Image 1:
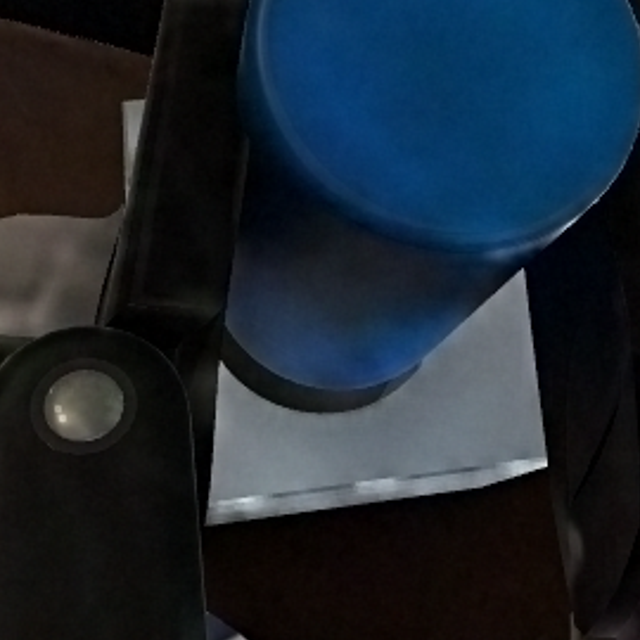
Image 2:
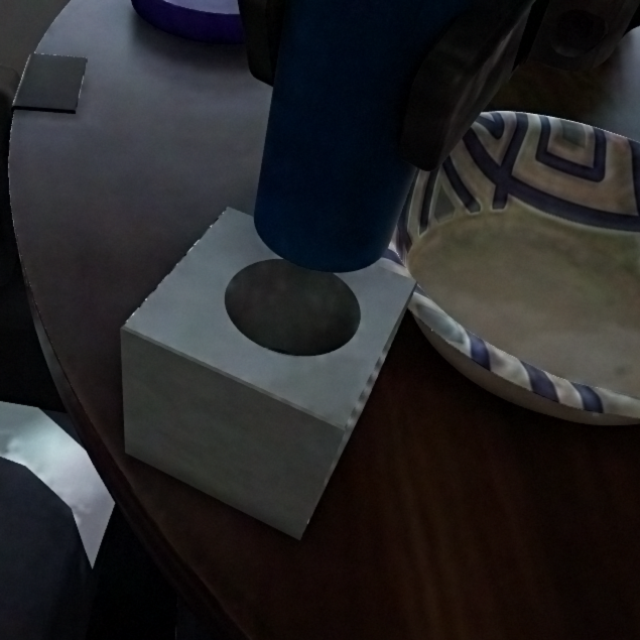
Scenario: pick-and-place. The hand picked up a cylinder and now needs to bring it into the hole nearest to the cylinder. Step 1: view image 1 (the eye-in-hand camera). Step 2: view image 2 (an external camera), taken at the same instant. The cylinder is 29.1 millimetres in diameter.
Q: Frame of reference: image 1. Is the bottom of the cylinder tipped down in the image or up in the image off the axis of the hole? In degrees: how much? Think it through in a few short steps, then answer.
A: Bottom at (336, 261)
50 mm back along its center line: (425, 98)
If it were straight, that would be at (427, 106)
The difference has a component of 7.4 px up in the image
At about 12.08 px/mm, that's 7.4 / 12.08 = 0.6 mm
Its upper end leans asin(0.6 / 50) = 1° that way, so its bottom points down in the image
Answer: 1° down
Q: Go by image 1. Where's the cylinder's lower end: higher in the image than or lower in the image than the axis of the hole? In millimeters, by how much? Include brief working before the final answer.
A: Bottom at (336, 261), hole at (323, 285)
Gap along the axis ≈ 21.7 mm
Pushed straight in, it lands at (312, 301)
Its miss has a component of 16.3 px down in the image
Scale that way ≈ 7.67 px/mm
Offset = 16.3 / 7.67 = 2.1 mm
Answer: 2.1 mm lower
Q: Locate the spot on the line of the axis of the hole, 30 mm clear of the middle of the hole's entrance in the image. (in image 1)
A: (359, 223)
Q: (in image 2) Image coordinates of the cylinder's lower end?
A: (321, 228)
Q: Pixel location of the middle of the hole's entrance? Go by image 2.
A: (292, 304)
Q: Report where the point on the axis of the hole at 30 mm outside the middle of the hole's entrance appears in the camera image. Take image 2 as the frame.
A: (319, 196)
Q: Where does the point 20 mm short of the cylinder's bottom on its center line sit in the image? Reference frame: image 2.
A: (343, 143)
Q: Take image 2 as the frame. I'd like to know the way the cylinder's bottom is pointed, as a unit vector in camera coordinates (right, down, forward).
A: [-0.09, 0.61, 0.79]
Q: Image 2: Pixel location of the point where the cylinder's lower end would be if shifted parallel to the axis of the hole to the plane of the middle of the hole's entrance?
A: (302, 302)
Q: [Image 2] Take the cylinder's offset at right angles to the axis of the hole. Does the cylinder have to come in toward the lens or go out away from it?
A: in
